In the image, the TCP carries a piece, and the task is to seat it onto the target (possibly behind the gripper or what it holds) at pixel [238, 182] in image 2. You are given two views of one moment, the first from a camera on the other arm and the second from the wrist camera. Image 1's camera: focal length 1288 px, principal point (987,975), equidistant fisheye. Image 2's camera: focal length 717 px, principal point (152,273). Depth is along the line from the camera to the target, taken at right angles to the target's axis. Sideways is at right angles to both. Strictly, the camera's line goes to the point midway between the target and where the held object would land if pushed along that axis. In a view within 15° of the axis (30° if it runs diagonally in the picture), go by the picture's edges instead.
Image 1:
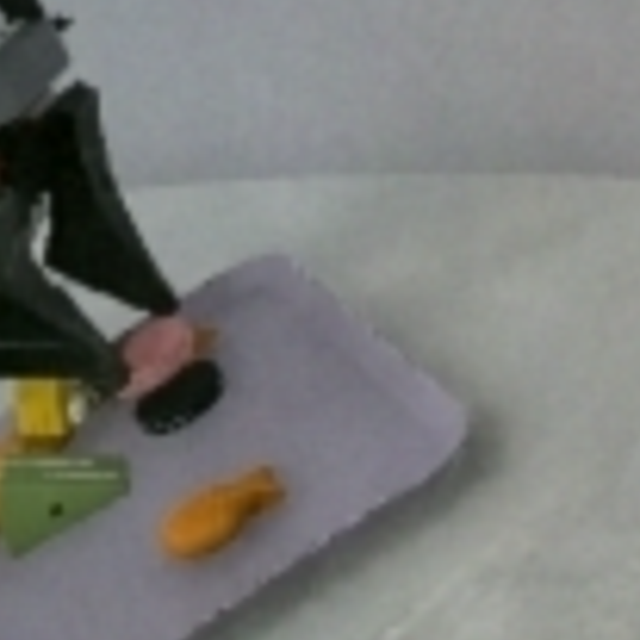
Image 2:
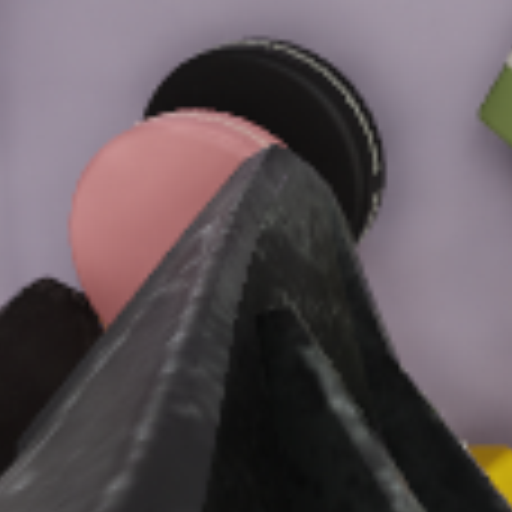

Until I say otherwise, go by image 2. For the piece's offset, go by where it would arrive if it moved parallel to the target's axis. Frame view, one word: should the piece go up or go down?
up
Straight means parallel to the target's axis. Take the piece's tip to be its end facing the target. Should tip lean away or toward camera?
toward
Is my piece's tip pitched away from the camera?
Yes.
